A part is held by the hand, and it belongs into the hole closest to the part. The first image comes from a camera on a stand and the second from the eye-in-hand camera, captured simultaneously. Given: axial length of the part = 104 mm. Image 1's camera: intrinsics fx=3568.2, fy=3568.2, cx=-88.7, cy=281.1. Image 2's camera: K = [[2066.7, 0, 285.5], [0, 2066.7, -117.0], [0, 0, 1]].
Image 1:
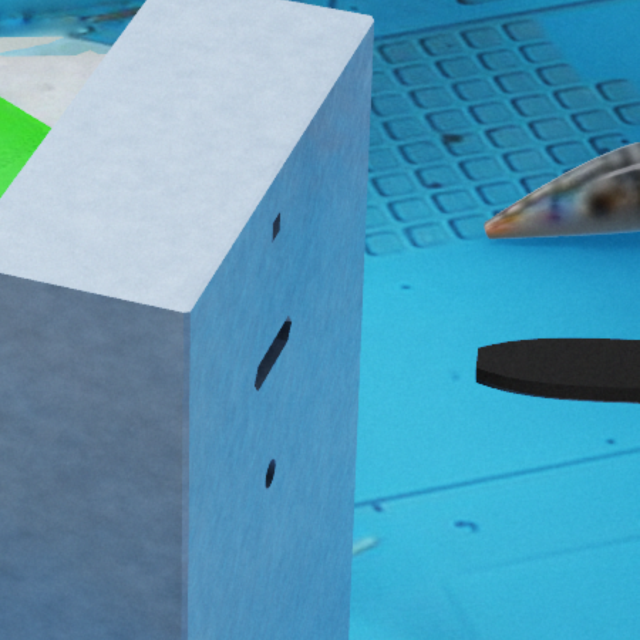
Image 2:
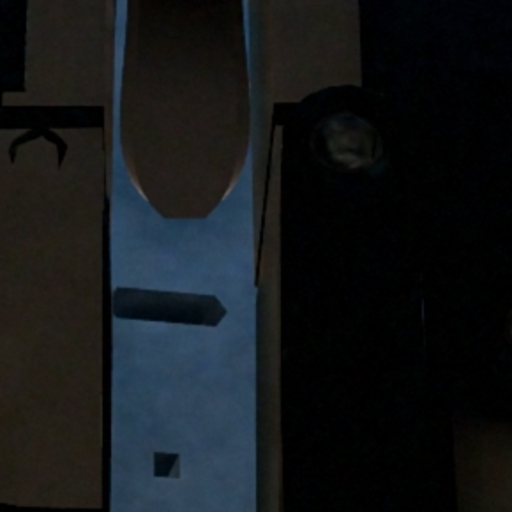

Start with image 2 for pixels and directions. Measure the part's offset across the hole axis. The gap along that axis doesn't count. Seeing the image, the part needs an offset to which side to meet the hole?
The right

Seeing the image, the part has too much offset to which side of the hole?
The left

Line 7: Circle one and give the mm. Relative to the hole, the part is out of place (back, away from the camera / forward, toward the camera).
Forward, toward the camera, 3 mm

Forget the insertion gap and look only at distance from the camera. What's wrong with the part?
Too close to the camera.

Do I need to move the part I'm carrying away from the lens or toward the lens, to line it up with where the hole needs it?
I need to move it away from the lens.

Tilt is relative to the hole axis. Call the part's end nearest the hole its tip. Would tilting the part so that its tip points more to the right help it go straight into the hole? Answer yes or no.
no

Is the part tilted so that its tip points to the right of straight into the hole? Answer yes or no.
yes

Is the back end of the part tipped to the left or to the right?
left

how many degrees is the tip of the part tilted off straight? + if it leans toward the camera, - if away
-7.5°
